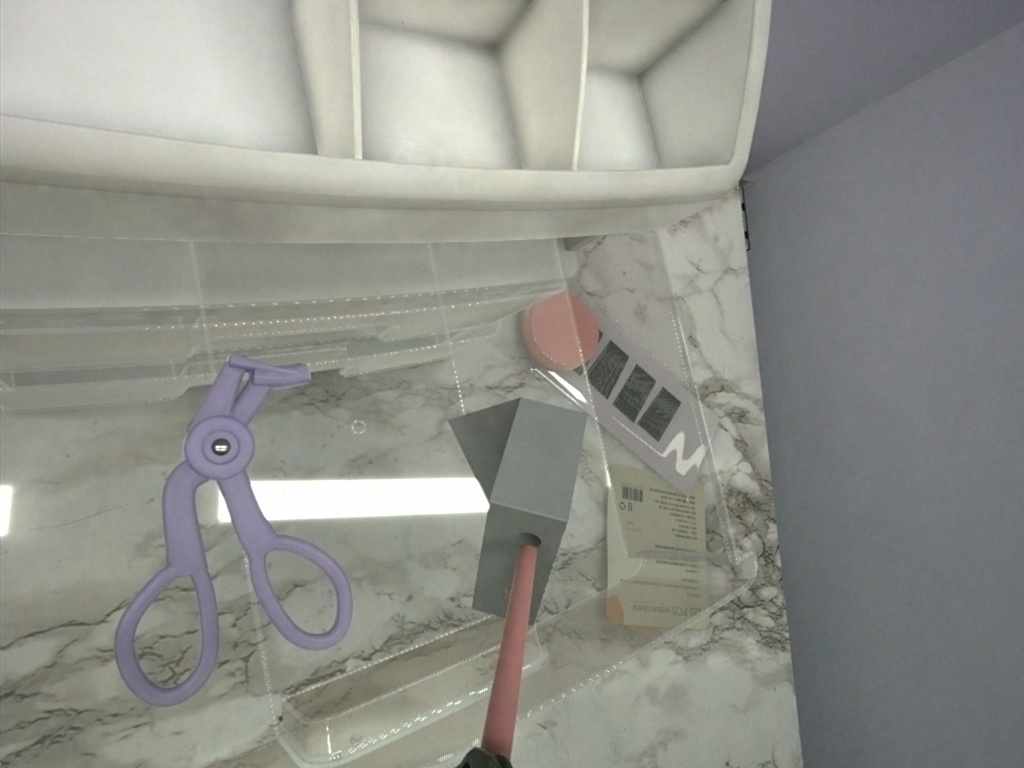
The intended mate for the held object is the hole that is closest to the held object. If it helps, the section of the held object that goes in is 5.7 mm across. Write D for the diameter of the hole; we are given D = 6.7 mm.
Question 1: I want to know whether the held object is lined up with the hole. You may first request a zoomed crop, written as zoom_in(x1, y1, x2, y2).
zoom_in(450, 500, 630, 680)
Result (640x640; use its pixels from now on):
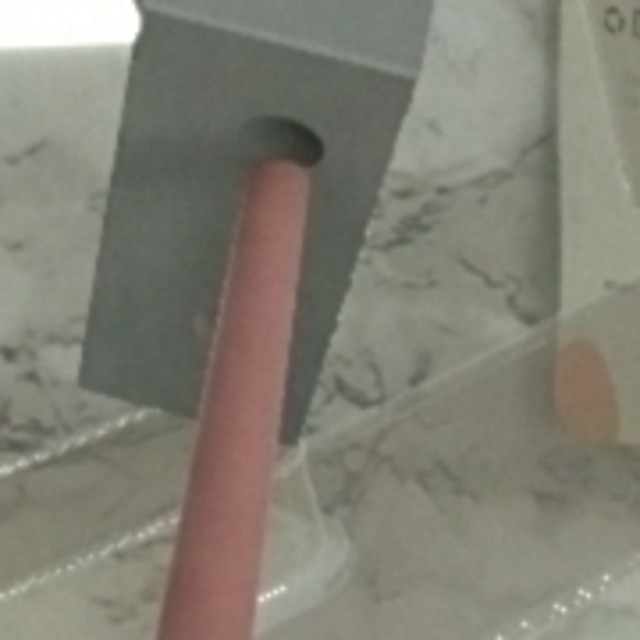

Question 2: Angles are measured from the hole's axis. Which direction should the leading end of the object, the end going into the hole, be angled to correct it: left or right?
right

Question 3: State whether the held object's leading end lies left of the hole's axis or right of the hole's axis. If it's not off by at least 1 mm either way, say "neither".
neither
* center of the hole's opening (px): (281, 142)
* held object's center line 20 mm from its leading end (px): (239, 417)
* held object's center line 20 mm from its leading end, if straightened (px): (222, 414)
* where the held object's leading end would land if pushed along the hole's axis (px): (283, 154)
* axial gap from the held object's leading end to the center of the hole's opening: 1.3 mm
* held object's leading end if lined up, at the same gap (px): (277, 157)
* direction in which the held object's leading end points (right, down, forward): [0.16, -0.66, 0.73]
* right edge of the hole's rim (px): (324, 153)
